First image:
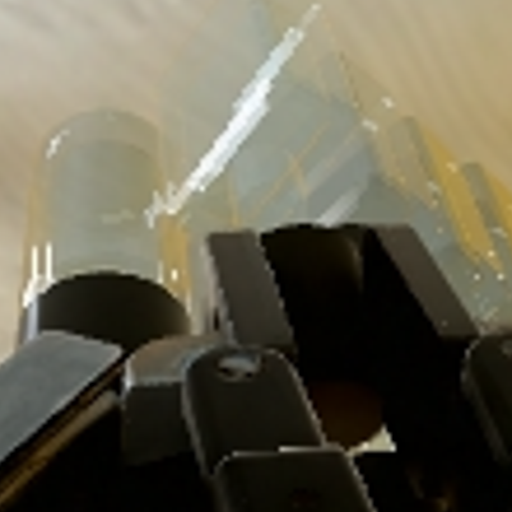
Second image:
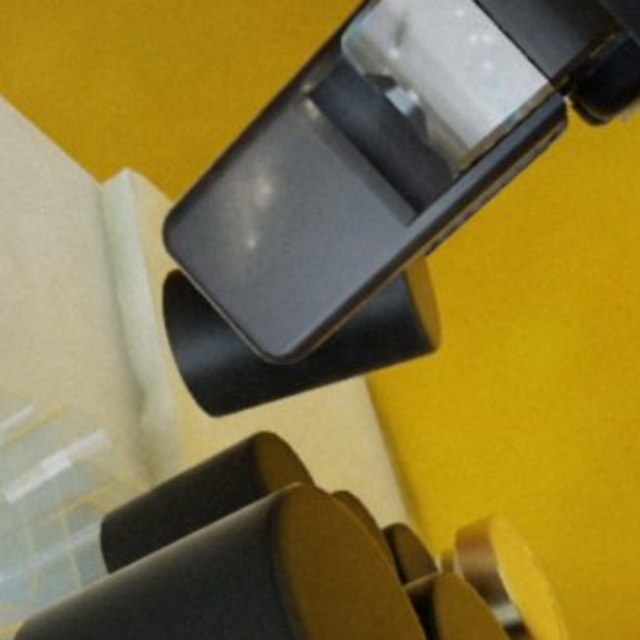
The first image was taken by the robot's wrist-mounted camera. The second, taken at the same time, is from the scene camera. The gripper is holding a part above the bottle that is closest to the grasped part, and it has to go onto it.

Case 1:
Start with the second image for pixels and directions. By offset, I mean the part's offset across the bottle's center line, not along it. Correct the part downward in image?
Yes
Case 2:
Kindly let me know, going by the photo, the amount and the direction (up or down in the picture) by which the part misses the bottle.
Up, 4 mm
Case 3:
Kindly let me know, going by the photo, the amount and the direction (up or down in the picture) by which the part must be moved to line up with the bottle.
Down, 4 mm
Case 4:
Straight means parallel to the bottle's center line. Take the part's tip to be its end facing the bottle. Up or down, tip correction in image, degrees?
Down 12°
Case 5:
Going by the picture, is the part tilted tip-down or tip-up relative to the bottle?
tip-up
